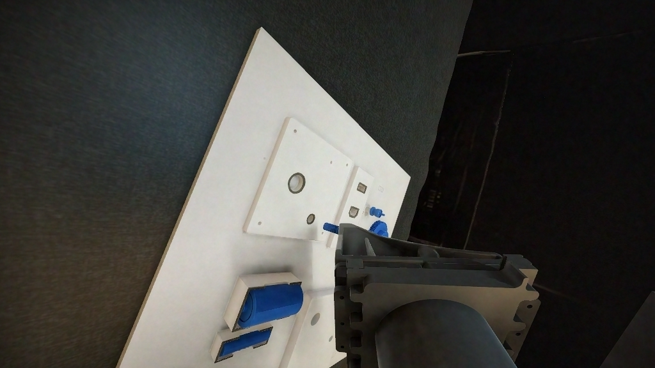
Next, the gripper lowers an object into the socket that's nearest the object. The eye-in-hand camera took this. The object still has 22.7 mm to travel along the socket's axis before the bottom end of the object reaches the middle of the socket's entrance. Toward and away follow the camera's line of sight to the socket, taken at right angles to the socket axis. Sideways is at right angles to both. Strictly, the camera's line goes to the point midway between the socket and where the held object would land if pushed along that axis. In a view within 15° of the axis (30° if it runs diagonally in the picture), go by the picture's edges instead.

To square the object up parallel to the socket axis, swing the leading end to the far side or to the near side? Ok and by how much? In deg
Far side, 9°

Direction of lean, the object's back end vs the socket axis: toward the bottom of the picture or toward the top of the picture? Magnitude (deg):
Up, 7°
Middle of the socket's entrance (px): (310, 219)
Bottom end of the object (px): (325, 226)
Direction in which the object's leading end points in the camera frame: [-0.84, -0.16, 0.52]
